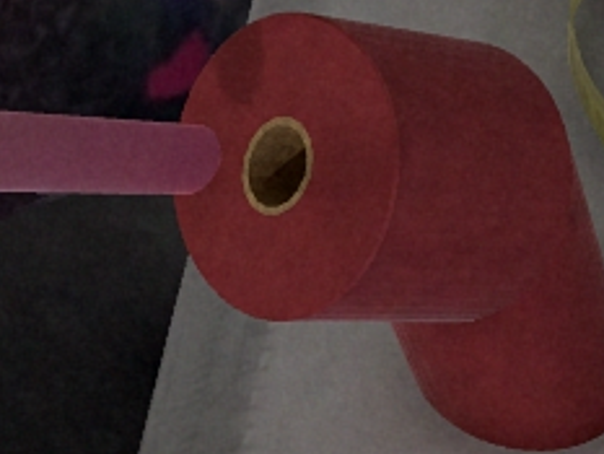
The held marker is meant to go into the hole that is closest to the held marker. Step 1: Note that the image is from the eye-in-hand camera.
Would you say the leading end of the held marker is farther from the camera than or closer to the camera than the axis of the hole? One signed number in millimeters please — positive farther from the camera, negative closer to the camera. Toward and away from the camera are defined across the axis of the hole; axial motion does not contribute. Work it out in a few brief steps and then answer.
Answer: Leading end at (204, 159), hole at (276, 166)
Gap along the axis ≈ 14.8 mm
Pushed straight in, it lands at (268, 164)
Its miss has a component of 8.0 px farther from the camera
Scale that way ≈ 4.4 px/mm
Offset = 8.0 / 4.4 = 1.8 mm
Answer: 1.8
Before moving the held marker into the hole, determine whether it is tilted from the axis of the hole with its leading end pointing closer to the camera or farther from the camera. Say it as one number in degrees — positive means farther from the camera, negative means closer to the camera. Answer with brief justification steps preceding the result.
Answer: If it were straight, the held marker would be seen about 46° from end-on
It's seen about 34° from end-on
Its back end leans 46 - 34 = 12° closer to the camera, so its leading end points farther from the camera
Answer: 12
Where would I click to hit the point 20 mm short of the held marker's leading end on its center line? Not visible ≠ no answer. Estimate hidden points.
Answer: (129, 155)
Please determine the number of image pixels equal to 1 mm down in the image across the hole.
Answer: 6.1
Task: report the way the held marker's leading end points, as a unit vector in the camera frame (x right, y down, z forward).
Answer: [0.60, 0.01, 0.80]
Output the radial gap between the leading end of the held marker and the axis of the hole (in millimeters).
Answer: 1.8
